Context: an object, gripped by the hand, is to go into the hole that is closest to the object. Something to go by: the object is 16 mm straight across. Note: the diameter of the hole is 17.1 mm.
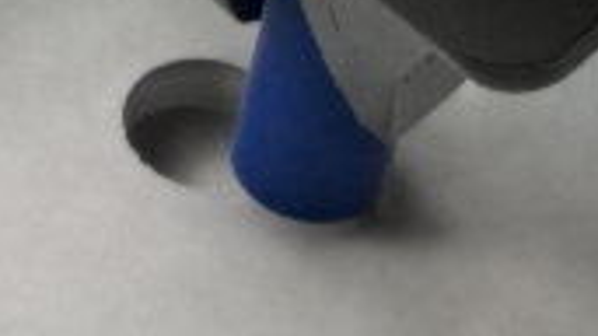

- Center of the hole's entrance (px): (208, 123)
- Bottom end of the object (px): (308, 165)
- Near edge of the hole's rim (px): (193, 187)
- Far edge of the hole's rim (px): (223, 61)
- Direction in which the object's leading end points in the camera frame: [-0.19, 0.62, 0.76]
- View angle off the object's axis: 42 degrees
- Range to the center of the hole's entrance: 46.3 cm

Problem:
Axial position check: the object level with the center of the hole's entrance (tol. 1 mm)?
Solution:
Yes
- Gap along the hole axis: 0.000 m
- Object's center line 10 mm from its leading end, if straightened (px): (324, 101)

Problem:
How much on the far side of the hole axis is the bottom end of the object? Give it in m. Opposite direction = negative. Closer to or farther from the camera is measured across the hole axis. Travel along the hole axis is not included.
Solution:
-0.003

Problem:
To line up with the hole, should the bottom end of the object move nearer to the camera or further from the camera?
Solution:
Further

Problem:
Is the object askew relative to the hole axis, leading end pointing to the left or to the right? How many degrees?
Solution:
0 degrees
